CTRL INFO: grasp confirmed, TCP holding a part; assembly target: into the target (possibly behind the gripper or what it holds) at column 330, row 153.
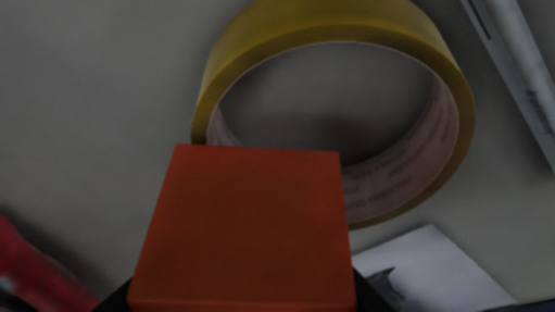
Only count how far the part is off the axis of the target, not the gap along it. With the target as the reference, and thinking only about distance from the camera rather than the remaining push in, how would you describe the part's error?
Further from the camera than the target

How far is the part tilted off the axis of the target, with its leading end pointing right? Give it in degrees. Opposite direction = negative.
0
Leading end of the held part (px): (255, 201)
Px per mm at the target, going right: 3.2
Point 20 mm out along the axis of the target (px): (336, 201)
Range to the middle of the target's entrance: 12.9 cm

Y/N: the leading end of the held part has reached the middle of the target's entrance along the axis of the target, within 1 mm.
No
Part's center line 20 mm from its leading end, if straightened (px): (252, 252)
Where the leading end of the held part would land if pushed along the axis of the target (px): (256, 190)
